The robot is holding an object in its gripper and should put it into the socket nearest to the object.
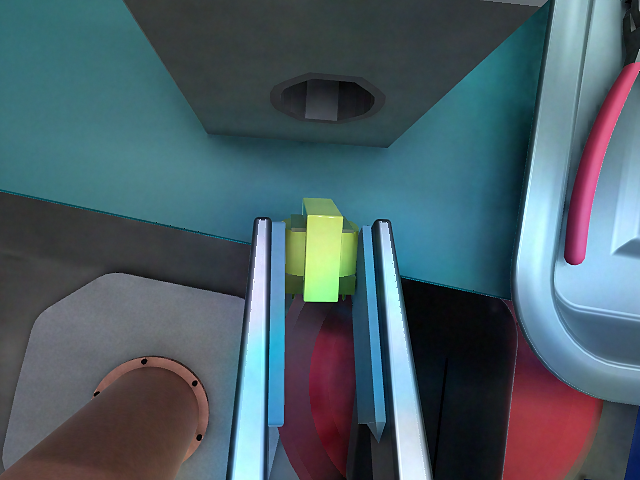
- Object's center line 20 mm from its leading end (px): (316, 282)
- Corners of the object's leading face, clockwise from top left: (302, 197), (331, 198), (343, 216), (307, 214)
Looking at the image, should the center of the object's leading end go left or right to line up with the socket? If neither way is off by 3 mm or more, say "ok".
ok
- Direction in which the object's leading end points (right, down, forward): [0.05, -0.97, -0.24]
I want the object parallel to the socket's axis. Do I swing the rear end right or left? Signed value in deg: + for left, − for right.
0.3
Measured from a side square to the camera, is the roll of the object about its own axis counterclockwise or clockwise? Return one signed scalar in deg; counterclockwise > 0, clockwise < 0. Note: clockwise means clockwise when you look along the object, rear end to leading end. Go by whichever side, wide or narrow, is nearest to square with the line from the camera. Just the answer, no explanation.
-5.1
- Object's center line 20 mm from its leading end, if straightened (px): (316, 286)
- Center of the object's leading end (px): (320, 205)
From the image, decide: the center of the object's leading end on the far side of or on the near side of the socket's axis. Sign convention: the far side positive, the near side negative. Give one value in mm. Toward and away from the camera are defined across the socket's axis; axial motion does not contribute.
2
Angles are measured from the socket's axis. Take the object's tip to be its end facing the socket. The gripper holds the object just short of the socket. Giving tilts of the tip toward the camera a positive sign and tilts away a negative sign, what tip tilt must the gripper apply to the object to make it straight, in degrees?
-15.2°
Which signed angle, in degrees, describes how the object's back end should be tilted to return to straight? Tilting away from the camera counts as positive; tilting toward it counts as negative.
-15.2°
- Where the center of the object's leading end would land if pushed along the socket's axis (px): (326, 105)
